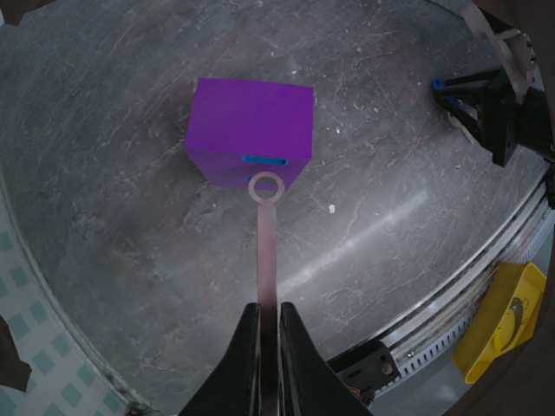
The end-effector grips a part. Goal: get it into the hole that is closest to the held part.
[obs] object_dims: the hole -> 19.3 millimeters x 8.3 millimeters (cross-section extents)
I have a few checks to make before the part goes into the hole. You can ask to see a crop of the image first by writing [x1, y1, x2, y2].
[170, 70, 370, 270]
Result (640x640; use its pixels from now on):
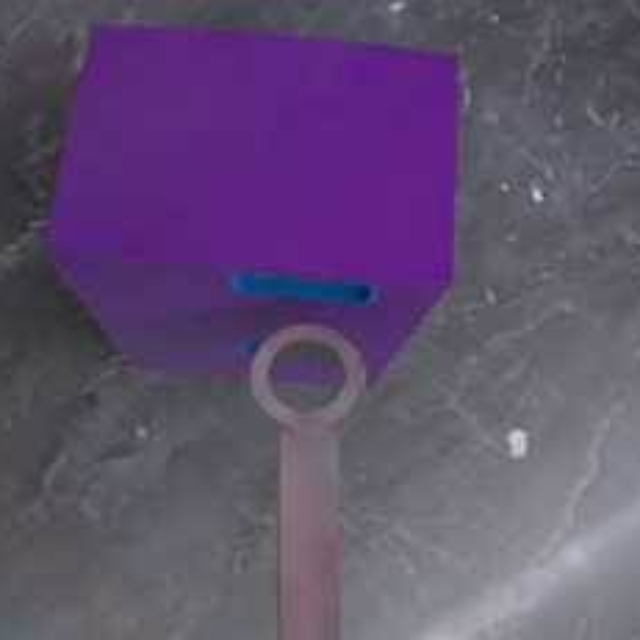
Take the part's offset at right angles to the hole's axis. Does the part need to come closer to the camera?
Yes.
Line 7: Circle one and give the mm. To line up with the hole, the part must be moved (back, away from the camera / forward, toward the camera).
Forward, toward the camera, 3.1 mm
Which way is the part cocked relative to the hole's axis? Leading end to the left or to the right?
Left
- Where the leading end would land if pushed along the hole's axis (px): (309, 295)
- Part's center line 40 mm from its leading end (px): (309, 601)
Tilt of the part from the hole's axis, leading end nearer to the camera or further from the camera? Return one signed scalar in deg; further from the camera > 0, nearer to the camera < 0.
11
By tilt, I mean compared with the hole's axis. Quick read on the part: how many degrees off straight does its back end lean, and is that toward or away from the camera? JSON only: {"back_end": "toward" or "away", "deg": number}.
{"back_end": "toward", "deg": 11}
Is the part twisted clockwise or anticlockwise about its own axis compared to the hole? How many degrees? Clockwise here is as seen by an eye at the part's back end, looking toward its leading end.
Anticlockwise, 4°
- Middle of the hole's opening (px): (304, 288)
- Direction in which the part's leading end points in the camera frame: [-0.02, -0.95, 0.30]
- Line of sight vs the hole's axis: 72°
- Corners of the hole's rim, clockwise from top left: (238, 274), (373, 286), (365, 303), (239, 291)
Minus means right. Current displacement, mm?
-0.8 mm
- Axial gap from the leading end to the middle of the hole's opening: 5.4 mm
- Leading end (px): (306, 329)
